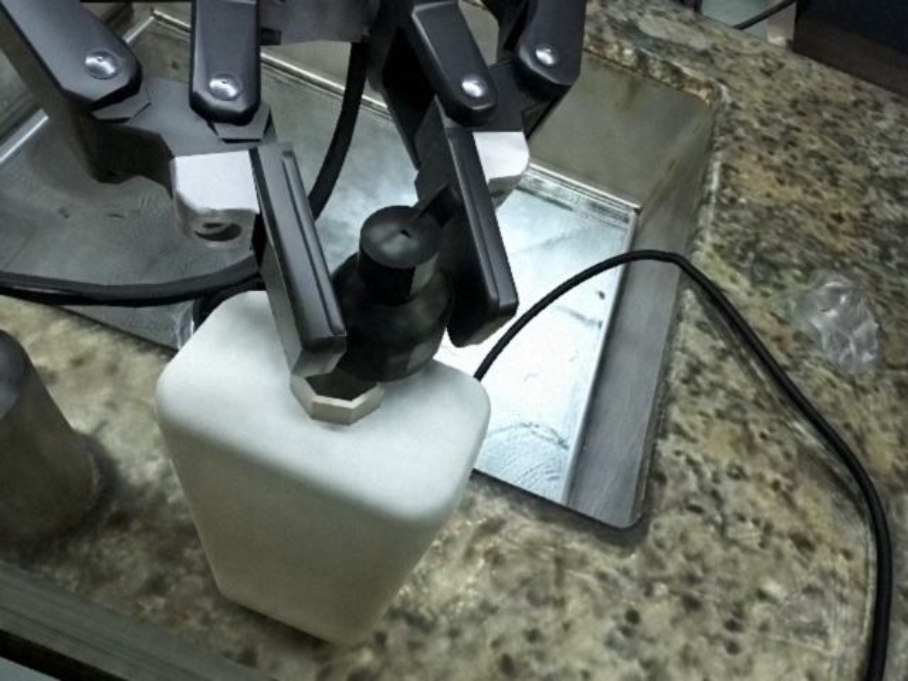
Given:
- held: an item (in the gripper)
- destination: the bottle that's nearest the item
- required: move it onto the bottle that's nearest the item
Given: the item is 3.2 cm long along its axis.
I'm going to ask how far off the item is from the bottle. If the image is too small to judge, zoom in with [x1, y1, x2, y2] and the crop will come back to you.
[240, 150, 560, 470]
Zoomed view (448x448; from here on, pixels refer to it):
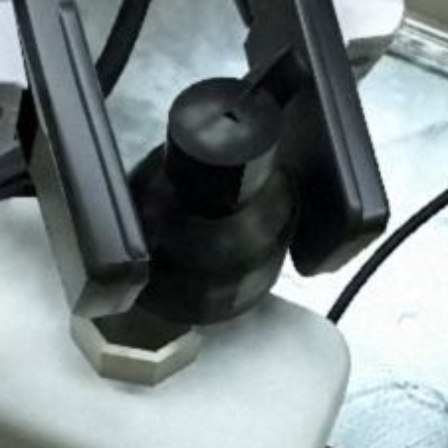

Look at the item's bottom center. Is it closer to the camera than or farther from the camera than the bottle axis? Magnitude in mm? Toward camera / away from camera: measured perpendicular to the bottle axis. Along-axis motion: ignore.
Farther, 8.1 mm

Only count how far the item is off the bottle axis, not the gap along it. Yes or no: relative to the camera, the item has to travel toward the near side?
Yes

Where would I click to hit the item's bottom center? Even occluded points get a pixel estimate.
(200, 253)

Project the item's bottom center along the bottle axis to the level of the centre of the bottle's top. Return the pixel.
(199, 258)

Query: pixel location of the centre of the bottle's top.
(142, 298)

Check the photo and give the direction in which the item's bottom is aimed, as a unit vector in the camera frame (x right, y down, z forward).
[-0.19, 0.50, 0.84]

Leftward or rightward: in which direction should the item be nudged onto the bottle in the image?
Leftward
